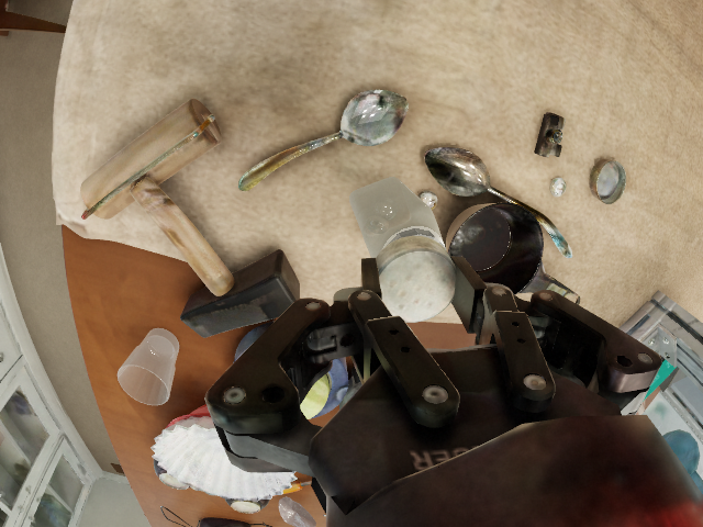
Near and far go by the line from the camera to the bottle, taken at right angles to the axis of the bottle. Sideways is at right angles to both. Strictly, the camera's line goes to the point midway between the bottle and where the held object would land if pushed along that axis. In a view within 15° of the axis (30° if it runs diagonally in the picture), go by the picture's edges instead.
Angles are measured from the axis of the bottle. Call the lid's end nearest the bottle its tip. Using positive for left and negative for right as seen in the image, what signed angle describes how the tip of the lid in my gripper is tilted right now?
-5°
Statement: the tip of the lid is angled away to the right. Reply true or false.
true
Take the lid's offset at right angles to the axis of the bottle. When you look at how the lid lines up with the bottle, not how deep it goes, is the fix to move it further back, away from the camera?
Yes
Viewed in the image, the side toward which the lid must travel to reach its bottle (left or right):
Right
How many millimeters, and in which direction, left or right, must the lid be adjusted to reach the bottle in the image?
5 mm, right
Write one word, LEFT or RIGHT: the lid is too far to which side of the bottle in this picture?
LEFT
